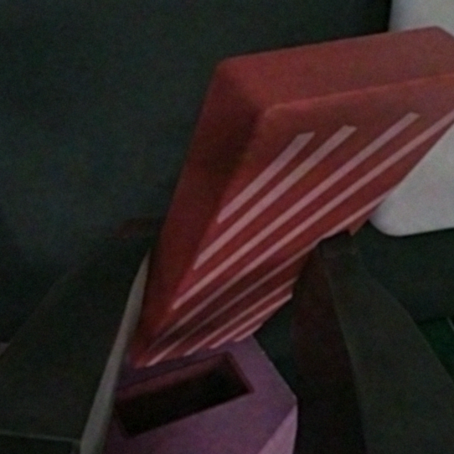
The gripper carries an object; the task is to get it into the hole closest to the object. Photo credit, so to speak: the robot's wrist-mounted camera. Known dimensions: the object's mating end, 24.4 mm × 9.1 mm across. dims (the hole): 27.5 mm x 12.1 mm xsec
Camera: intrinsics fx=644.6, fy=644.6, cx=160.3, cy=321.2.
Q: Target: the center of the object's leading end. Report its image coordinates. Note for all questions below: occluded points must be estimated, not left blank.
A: [183, 334]
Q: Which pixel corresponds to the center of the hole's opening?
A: [179, 393]
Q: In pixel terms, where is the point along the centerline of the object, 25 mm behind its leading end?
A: [214, 288]
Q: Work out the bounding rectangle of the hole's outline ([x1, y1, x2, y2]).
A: [109, 353, 250, 437]
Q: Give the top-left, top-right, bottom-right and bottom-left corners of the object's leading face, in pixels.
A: [119, 329], [231, 300], [246, 338], [132, 370]
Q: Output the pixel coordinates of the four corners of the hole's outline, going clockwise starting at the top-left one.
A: [109, 393], [225, 353], [250, 392], [128, 437]
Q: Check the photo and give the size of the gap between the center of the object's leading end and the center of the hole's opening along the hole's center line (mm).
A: 14.7
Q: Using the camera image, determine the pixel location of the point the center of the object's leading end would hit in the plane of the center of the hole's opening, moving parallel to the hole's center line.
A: [185, 380]
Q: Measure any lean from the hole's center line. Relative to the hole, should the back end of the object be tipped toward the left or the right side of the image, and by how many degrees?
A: Toward the left side, 12 degrees
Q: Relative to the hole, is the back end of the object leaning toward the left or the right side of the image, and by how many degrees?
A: Toward the right side, 12 degrees
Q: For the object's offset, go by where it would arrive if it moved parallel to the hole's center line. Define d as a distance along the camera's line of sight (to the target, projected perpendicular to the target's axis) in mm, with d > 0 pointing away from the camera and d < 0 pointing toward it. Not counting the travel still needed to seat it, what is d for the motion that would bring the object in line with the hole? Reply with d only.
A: -3.3
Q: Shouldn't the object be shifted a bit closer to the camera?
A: Yes
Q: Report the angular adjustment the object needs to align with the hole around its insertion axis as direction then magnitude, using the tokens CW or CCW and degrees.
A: CCW 2
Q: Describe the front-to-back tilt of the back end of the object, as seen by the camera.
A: Leaning toward the camera
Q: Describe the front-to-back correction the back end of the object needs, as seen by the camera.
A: Leaning away from the camera
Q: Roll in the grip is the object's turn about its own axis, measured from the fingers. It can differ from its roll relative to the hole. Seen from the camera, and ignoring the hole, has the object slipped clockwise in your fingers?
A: No
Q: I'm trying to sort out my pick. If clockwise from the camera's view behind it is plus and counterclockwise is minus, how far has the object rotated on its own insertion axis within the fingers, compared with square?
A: -26°
